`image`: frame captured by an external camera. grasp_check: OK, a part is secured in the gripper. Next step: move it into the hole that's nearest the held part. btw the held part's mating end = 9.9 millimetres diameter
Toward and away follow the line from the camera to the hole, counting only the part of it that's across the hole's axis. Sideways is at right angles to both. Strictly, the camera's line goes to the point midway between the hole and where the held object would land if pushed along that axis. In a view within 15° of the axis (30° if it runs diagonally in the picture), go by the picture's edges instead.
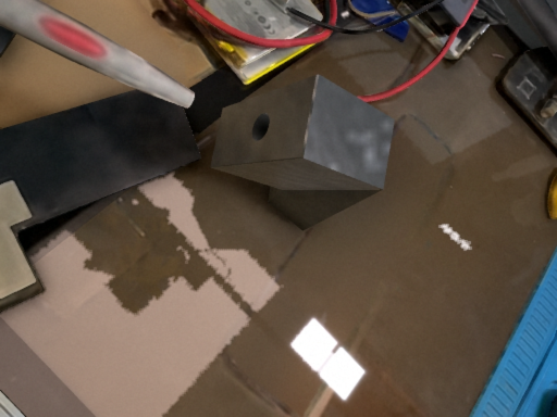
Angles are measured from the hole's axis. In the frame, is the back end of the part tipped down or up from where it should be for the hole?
up
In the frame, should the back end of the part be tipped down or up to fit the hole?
down
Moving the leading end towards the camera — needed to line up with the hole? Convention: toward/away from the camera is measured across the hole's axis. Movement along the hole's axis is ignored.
yes
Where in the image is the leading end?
(190, 100)
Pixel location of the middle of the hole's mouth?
(260, 127)
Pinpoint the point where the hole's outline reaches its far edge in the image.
(253, 124)
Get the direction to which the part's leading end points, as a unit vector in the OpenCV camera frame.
[0.74, 0.28, 0.61]
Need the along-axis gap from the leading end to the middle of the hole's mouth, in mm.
27.6 mm
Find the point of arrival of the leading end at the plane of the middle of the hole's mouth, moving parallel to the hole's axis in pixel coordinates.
(254, 126)
